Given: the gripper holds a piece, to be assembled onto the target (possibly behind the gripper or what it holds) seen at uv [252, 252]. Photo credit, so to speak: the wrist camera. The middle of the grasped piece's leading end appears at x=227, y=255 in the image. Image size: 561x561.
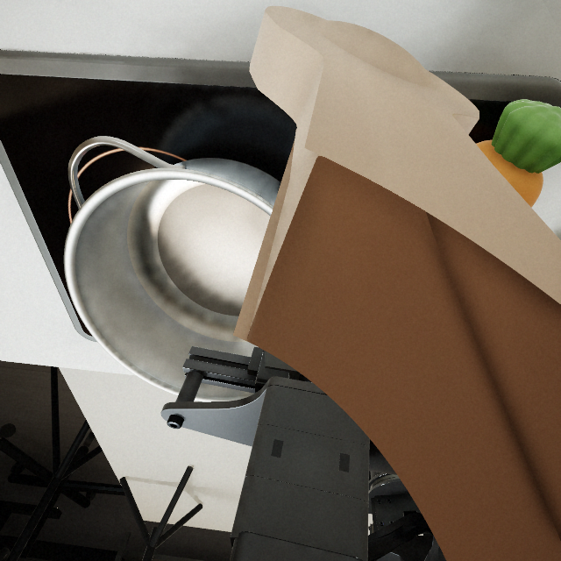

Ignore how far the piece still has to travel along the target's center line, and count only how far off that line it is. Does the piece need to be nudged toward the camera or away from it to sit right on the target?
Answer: Away from it

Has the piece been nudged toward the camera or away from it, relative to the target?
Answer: Toward it
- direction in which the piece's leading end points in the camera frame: [0.17, -0.50, 0.85]

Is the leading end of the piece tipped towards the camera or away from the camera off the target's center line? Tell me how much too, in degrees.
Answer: away, 6°

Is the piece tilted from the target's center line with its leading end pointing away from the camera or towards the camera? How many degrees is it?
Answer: away, 6°

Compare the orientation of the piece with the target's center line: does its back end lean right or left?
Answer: left

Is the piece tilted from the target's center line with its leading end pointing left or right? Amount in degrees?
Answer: right, 6°
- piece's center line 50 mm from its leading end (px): x=195, y=305
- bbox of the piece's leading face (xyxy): [144, 167, 314, 325]
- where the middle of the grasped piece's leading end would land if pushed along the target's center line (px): x=232, y=243
